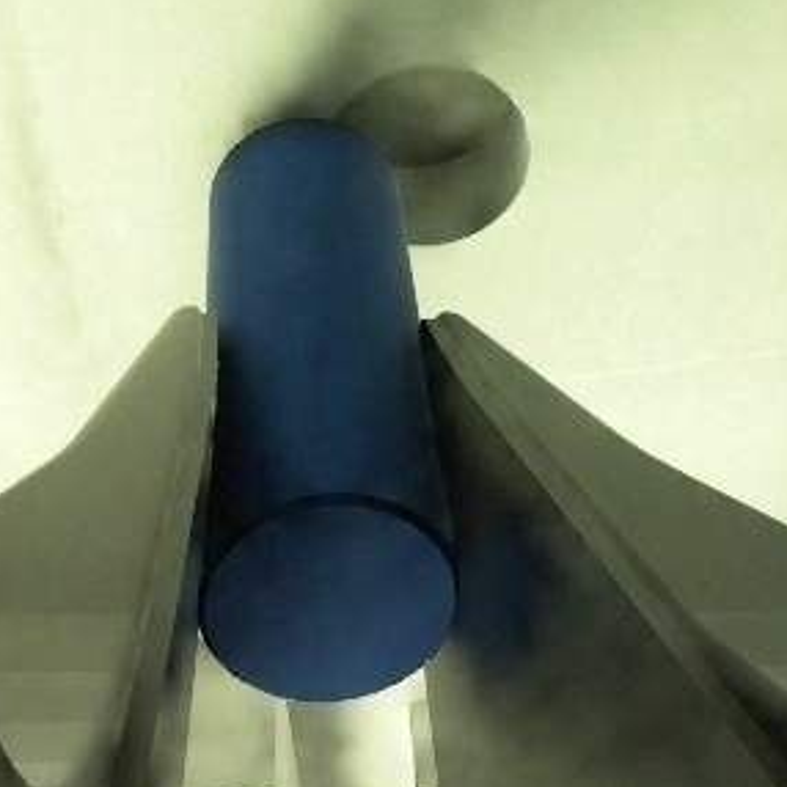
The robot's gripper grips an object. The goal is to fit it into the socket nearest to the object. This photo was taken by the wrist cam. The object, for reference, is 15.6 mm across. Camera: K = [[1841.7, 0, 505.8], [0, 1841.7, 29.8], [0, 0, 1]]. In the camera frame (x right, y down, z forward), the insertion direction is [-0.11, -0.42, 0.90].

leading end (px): [304, 199]
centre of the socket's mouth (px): [427, 157]
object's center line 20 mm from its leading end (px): [313, 332]
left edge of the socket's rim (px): [323, 166]
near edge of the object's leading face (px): [296, 115]
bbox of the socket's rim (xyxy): [323, 64, 528, 245]
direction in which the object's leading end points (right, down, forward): [-0.13, -0.40, 0.91]
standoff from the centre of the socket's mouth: 1.7 mm
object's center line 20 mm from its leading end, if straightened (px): [308, 337]
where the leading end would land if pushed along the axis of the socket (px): [304, 189]
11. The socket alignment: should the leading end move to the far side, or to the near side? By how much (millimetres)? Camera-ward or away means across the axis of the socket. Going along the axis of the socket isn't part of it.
2.0 mm to the near side
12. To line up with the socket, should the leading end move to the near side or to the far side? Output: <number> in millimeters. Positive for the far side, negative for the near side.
-2.0
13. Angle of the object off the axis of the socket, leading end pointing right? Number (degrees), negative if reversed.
-1
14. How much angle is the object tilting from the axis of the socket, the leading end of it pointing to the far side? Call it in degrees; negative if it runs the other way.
1
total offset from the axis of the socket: 10.7 mm
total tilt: 2 deg
